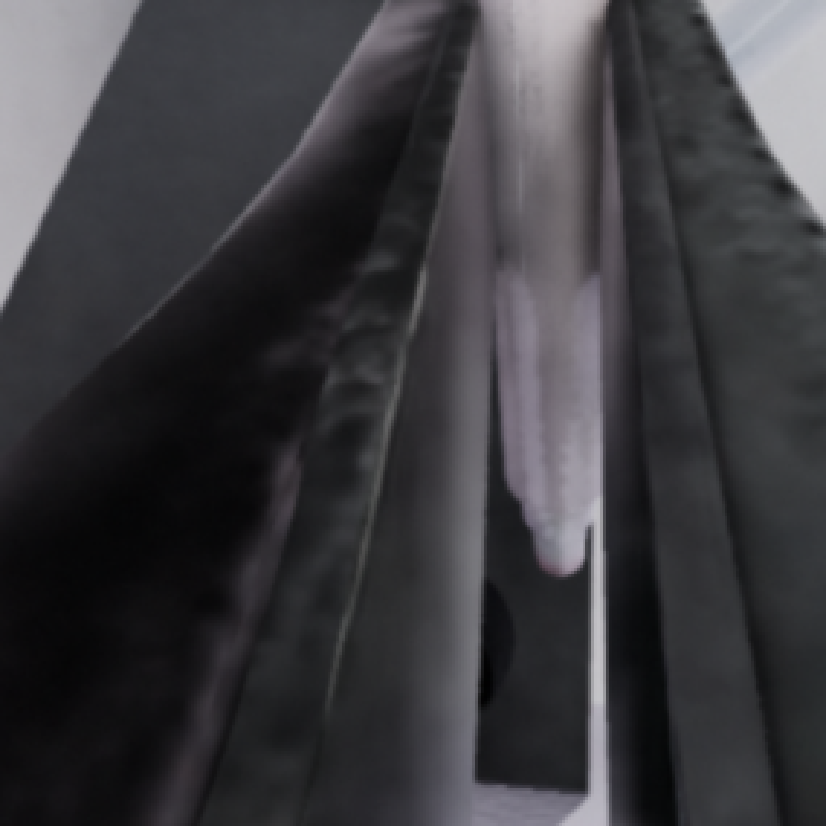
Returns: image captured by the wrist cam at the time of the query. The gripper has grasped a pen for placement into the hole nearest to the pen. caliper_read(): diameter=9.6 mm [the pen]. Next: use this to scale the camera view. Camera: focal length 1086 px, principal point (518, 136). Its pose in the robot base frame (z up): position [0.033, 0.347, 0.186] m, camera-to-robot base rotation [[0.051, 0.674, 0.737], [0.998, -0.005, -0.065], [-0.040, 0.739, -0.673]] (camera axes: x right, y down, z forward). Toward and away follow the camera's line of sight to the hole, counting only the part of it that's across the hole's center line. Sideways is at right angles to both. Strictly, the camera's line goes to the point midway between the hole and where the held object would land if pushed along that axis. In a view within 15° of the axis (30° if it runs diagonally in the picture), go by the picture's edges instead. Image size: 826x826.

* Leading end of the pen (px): (560, 562)
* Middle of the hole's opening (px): (440, 637)
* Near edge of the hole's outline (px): (403, 711)
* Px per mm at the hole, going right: 9.9
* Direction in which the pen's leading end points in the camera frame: [0.04, 0.85, 0.52]
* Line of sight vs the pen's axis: 37.2°
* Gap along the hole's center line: 11.4 mm
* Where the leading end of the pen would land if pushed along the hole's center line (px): (538, 602)

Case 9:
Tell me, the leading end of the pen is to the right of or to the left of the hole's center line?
Right

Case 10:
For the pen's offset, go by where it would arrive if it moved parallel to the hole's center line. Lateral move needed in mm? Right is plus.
-7.7 mm

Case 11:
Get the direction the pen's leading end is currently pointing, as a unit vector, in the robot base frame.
[0.96, 0.00, 0.28]

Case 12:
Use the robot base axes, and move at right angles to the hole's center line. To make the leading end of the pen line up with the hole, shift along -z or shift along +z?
+z

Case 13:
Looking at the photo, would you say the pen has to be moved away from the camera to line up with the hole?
No

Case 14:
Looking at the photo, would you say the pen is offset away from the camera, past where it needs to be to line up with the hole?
Yes

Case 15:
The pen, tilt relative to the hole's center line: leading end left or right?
Right

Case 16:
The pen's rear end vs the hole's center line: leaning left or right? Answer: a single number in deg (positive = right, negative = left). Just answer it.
-17.8

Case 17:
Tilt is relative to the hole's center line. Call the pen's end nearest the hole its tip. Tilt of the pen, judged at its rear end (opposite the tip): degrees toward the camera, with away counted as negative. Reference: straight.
-10.7°

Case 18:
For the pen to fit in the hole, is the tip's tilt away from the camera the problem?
No

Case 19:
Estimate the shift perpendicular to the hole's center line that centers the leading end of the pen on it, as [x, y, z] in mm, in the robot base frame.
[-2.2, -9.8, 4.5]
